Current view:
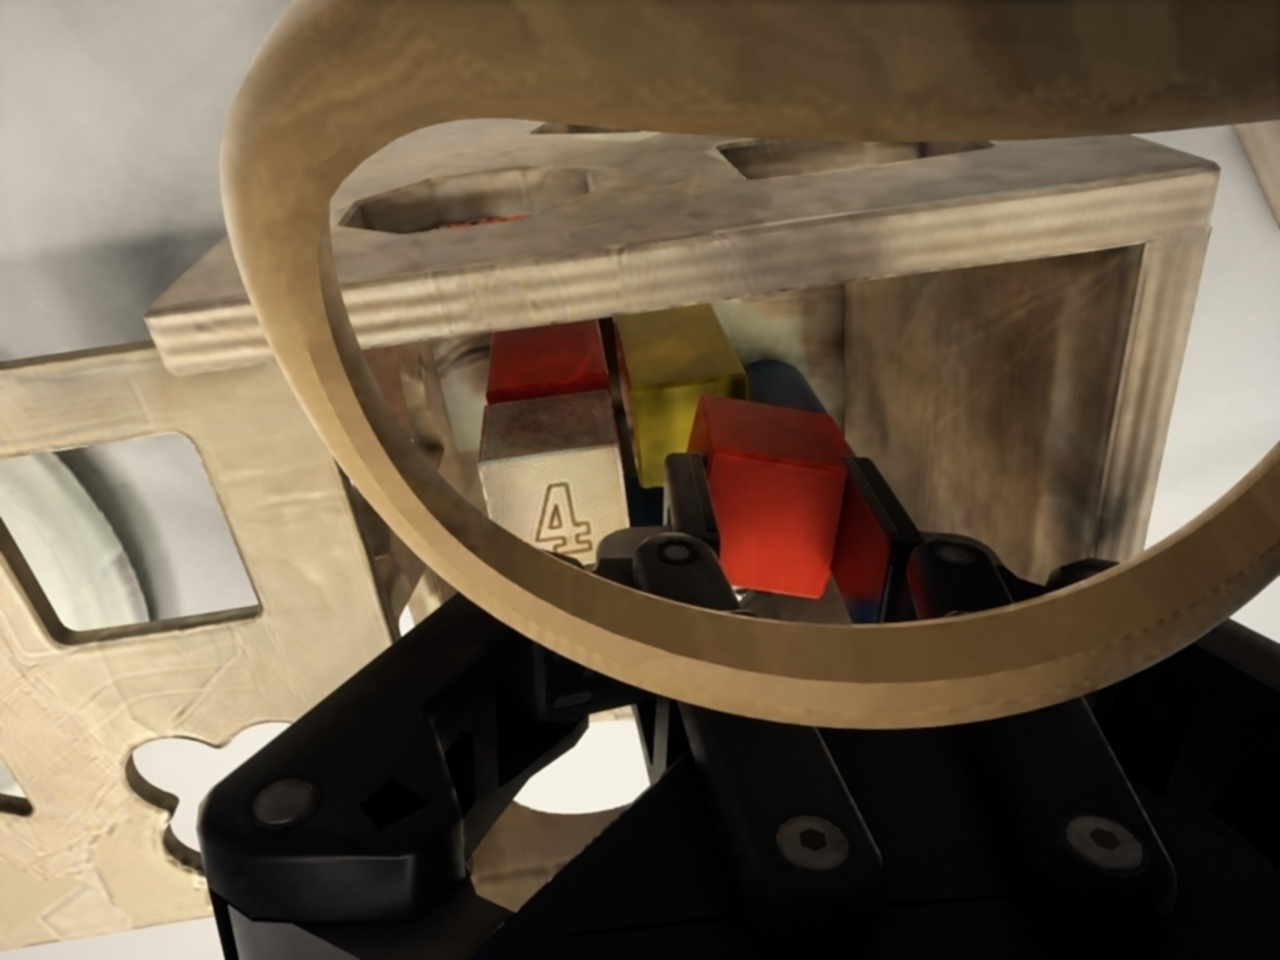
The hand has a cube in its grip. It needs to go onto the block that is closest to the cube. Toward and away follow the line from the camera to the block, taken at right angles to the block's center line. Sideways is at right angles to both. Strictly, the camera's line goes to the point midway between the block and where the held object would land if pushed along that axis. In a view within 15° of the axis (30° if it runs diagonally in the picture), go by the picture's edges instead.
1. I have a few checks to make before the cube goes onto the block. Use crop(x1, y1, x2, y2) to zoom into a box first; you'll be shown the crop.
crop(460, 280, 830, 650)
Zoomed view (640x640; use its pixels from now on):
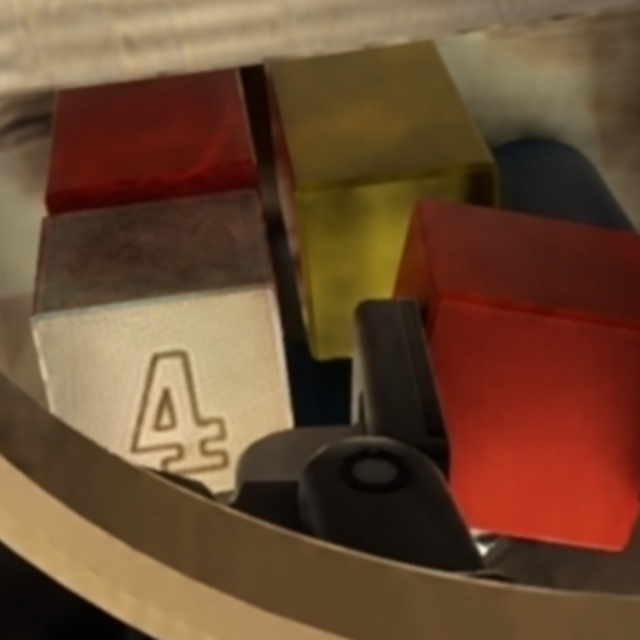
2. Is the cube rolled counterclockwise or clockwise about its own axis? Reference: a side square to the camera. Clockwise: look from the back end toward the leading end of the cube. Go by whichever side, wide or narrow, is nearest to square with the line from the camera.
Clockwise
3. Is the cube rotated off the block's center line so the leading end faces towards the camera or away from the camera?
Away
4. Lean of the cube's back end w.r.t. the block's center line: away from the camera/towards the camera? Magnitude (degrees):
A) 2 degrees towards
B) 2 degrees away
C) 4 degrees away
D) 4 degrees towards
D
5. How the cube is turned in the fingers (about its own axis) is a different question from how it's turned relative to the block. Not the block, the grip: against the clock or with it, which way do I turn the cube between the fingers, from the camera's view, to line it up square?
against
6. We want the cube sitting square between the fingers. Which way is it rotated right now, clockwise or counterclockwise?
Right now it's rotated clockwise, by 9°.
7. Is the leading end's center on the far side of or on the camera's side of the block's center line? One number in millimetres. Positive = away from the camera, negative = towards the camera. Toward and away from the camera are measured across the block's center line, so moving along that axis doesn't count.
-2.4
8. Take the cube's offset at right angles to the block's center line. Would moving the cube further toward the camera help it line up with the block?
No
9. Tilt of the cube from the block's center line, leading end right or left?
Right
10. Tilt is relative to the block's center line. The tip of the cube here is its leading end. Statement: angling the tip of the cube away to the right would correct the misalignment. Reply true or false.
false
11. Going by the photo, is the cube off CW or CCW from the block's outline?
It's off 16° CW.
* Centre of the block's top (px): (403, 267)
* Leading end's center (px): (502, 317)
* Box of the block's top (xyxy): [293, 161, 505, 366]
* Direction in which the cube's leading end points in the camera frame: [-0.02, -0.46, 0.89]
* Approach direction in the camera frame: [-0.10, -0.50, 0.86]
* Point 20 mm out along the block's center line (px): (427, 338)
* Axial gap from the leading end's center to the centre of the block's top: 25.5 mm
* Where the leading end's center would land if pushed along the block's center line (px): (464, 227)
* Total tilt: 6 degrees
